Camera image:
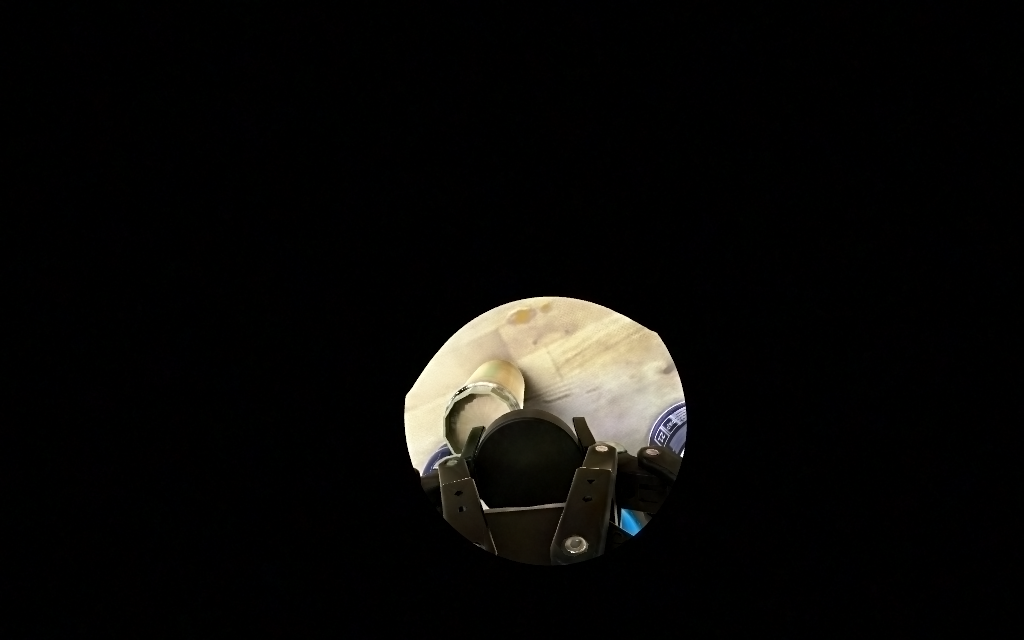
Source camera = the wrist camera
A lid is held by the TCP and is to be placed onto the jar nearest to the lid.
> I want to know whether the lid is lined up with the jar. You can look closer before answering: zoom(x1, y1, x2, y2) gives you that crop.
zoom(370, 300, 710, 640)
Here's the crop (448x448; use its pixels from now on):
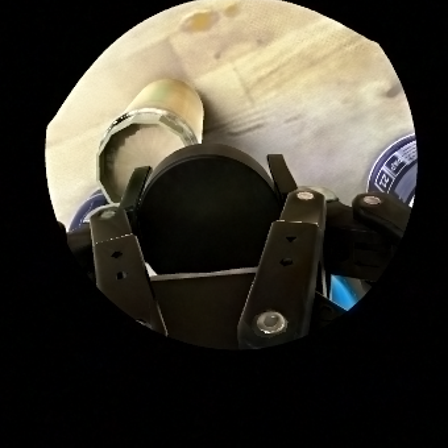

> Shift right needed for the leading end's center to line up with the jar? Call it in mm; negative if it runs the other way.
-28.5

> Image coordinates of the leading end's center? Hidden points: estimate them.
(209, 209)

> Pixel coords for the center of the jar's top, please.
(145, 169)

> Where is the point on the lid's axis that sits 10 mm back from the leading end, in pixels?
(209, 223)

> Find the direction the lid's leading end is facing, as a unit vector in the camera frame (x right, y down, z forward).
[0.07, -0.06, 1.00]

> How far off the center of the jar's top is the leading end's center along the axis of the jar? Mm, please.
26.6 mm

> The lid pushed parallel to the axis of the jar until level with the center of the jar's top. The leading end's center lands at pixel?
(210, 179)

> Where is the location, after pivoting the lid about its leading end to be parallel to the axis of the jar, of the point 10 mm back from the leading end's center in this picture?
(209, 223)

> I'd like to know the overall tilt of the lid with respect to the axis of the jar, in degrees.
0.4
